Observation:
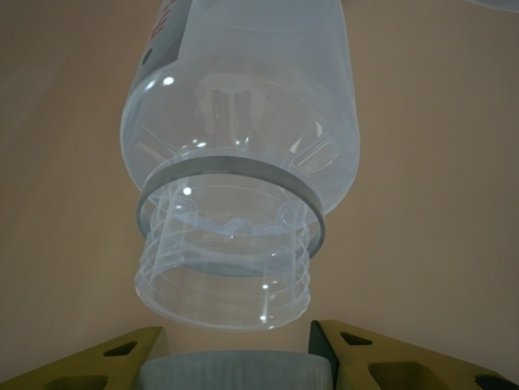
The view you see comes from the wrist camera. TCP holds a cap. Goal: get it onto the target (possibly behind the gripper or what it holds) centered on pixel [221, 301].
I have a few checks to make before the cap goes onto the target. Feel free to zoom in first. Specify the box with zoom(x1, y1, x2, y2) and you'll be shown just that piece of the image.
zoom(20, 90, 320, 390)
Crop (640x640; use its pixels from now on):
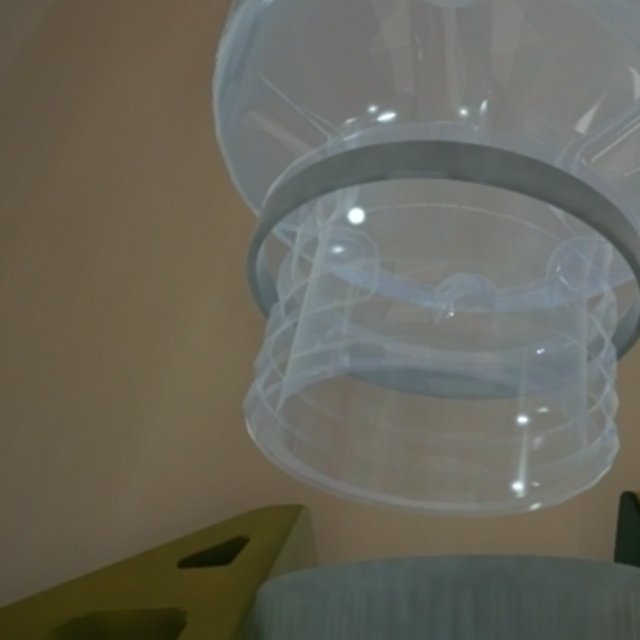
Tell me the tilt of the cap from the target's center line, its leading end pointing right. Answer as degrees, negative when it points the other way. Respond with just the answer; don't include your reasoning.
-5.7
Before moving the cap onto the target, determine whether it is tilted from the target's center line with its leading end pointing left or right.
left
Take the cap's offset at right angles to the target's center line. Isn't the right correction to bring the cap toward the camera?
Yes
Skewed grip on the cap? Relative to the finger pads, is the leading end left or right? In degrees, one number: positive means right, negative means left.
1.0
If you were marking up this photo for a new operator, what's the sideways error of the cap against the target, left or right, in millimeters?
Right, 4 mm
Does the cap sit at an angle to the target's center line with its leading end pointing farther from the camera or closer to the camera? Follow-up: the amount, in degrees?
closer, 7.1°
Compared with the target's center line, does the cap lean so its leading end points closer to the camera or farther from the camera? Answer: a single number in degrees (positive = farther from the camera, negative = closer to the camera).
-7.1
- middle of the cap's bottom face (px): (462, 591)
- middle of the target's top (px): (430, 451)
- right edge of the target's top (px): (616, 469)
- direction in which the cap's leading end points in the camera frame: [-0.03, -0.86, 0.52]
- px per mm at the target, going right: 13.1
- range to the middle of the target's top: 6.8 cm
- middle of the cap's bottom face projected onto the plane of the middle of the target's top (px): (467, 529)
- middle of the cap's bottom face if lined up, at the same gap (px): (421, 522)
